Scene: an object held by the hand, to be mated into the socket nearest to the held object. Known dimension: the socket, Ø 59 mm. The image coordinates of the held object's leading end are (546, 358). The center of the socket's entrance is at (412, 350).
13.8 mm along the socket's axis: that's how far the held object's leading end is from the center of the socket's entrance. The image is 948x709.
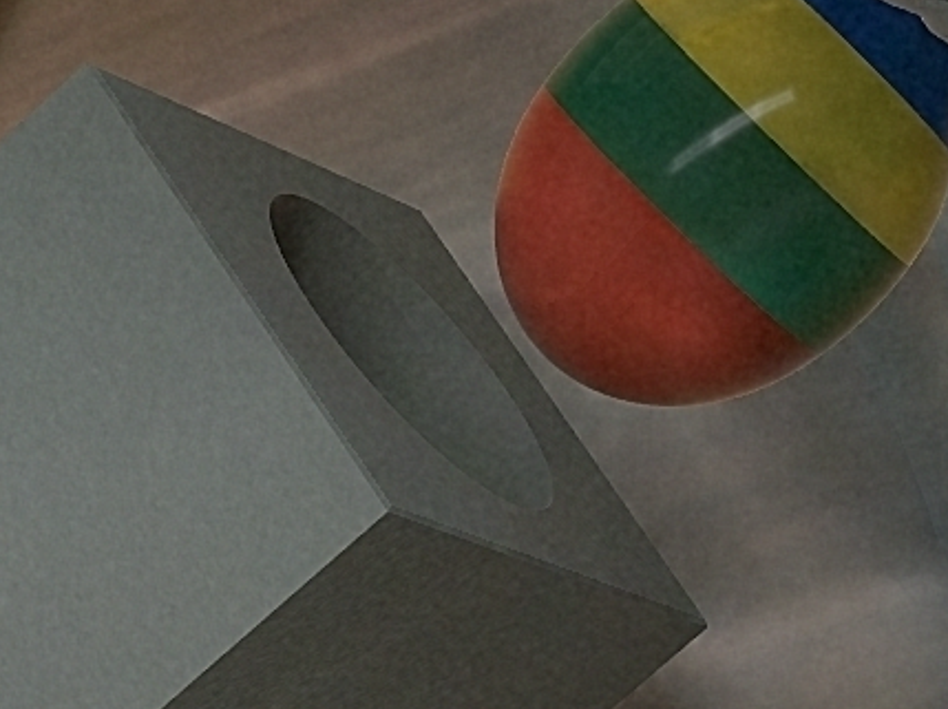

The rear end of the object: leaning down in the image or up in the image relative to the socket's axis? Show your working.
Leading end at (546, 358)
50 mm back along its center line: (792, 106)
If it were straight, that would be at (807, 131)
The difference has a component of 28.8 px up in the image
At about 7.1 px/mm, that's 28.8 / 7.1 = 4.1 mm
Its rear end leans asin(4.1 / 50) = 5° that way, so its leading end points down in the image
So: up
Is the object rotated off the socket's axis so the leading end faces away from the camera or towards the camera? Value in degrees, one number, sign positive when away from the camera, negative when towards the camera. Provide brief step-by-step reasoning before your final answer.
If it were straight, the object would be seen about 76° from end-on
It's seen about 87° from end-on
Its rear end leans 87 - 76 = 11° away from the camera, so its leading end points towards the camera
So: -11
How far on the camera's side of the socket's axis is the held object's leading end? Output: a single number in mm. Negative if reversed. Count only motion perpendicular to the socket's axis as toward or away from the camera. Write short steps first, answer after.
Leading end at (546, 358), socket at (412, 350)
Gap along the axis ≈ 13.8 mm
Pushed straight in, it lands at (476, 420)
Its miss has a component of 2.1 px away from the camera
Scale that way ≈ 1.73 px/mm
Offset = 2.1 / 1.73 = 1.2 mm
So: -1.2
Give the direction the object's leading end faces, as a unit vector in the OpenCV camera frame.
[-0.69, 0.72, 0.09]
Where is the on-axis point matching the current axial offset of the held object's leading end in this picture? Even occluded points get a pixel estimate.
(482, 289)
